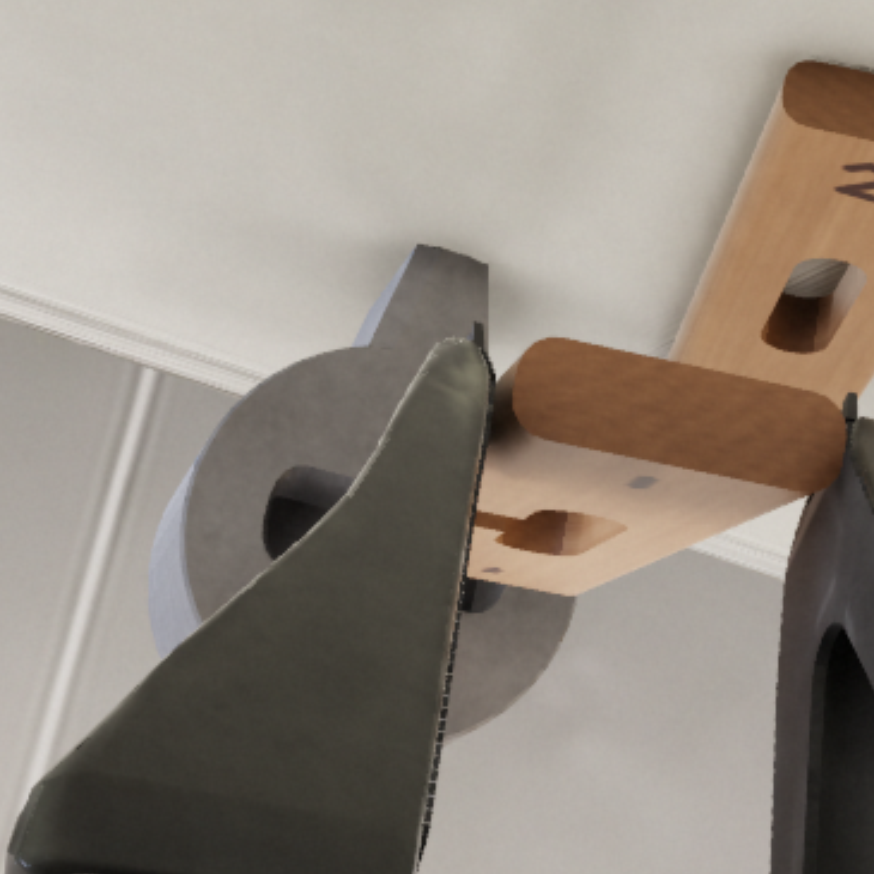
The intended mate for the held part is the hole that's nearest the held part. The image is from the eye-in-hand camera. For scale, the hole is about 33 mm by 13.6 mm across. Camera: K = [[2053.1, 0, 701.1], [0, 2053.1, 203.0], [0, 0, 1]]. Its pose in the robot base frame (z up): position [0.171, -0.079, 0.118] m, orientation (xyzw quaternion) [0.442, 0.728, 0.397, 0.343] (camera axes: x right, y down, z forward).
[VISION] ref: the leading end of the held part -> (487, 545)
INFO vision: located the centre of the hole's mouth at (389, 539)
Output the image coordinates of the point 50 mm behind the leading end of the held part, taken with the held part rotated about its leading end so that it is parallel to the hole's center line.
(628, 431)

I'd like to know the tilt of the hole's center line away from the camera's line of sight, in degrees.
19.2°

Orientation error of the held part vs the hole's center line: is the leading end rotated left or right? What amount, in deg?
Right, 6.3°

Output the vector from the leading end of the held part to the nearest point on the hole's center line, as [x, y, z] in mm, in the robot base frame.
[0.0, -7.8, -3.8]

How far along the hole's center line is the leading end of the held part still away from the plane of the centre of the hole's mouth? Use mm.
21.4 mm

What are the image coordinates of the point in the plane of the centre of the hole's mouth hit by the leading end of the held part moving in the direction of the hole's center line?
(440, 582)

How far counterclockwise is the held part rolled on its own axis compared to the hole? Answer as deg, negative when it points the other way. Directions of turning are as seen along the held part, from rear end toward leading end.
+2.6

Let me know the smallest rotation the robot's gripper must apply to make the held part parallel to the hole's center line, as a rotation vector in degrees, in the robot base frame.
[0, -8, -5]

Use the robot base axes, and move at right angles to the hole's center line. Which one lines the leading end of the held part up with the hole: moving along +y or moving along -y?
-y

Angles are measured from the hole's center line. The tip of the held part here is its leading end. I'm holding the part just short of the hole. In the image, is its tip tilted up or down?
Up

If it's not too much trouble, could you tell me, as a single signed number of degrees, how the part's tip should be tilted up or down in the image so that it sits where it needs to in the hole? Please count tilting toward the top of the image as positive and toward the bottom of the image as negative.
-7.2°

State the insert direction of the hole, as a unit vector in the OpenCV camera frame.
[-0.37, 0.37, 0.85]

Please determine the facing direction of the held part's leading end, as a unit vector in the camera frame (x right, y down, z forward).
[-0.27, 0.27, 0.93]

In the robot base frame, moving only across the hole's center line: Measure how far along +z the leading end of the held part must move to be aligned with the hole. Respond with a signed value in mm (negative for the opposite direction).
-3.8

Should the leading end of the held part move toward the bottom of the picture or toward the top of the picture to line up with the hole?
Up

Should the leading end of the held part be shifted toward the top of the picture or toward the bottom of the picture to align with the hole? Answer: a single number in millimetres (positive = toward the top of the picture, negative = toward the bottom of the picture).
+5.0

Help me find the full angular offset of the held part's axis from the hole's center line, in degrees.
9.6°
